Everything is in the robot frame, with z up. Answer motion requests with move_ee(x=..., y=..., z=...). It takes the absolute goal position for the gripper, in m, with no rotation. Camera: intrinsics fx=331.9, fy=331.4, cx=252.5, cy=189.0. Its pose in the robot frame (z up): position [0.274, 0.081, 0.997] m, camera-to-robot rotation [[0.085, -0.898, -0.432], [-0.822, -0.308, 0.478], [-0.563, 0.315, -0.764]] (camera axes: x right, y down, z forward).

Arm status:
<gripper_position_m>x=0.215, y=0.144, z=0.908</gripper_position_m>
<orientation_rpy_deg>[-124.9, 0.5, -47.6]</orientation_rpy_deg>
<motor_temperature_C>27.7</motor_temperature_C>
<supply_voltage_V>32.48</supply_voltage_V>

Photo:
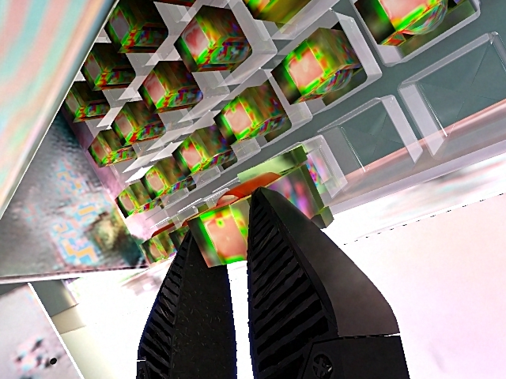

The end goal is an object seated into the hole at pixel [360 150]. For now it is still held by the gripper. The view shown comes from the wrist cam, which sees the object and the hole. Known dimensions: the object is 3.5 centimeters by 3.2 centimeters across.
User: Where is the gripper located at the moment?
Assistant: x=0.215, y=0.144, z=0.908
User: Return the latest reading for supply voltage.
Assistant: 32.48 V
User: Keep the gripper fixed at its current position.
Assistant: move_ee(x=0.215, y=0.144, z=0.908)
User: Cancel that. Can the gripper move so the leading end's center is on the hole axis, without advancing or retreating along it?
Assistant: move_ee(x=0.229, y=0.128, z=0.908)
